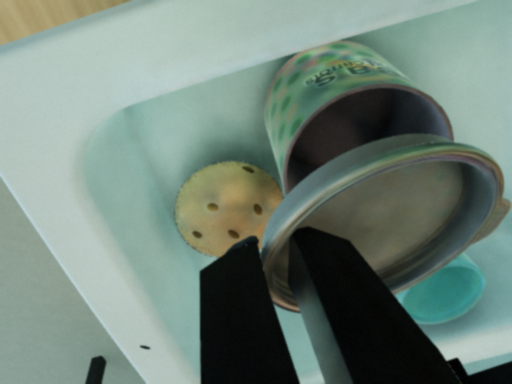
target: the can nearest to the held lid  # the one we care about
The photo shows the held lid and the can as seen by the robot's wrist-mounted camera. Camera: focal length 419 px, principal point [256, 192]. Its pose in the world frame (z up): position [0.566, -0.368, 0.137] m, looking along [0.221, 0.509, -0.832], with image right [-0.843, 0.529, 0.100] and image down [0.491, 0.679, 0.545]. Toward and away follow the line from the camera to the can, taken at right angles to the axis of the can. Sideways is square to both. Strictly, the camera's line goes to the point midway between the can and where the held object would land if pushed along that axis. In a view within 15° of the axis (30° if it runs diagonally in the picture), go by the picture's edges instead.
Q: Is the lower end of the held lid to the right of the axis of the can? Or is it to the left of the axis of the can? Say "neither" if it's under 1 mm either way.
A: Left

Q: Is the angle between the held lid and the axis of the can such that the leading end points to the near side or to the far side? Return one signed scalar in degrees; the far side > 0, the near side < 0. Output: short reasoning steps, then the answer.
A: If it were straight, the held lid would be seen about 42° from end-on
It's seen about 59° from end-on
Its rear end leans 59 - 42 = 17° to the far side, so its leading end points to the near side
=> -17

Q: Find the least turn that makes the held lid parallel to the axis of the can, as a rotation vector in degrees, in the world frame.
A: [17, 1, 0]

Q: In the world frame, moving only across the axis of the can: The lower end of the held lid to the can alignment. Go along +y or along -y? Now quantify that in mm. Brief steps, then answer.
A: Move right ≈ 8.5 mm, along [-1.00, -0.01, 0.00]
Move to the far side ≈ 15.2 mm, along [-0.01, 1.00, 0.00]
y: 8.5 × -0.01 + 15.2 × 1.0 = 15.1 mm
=> 15.1 mm +y

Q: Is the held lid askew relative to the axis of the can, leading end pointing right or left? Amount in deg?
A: 1 degree left

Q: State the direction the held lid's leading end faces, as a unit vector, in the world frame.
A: [0.03, -0.30, -0.95]

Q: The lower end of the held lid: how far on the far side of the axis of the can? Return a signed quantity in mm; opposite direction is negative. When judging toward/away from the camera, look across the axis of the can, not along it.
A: -15.2

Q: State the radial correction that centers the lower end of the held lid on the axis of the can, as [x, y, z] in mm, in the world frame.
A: [-8.7, 15.1, 0.0]

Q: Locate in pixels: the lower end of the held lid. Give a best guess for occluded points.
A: [366, 220]

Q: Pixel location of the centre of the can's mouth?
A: [368, 167]

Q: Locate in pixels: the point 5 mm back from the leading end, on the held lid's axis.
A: [374, 234]

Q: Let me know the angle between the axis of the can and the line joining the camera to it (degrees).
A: 36

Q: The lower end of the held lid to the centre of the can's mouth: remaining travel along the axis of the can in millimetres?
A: 40.9 mm

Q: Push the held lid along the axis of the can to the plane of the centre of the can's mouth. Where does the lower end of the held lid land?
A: [328, 149]

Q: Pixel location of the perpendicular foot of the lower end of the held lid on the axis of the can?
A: [415, 240]
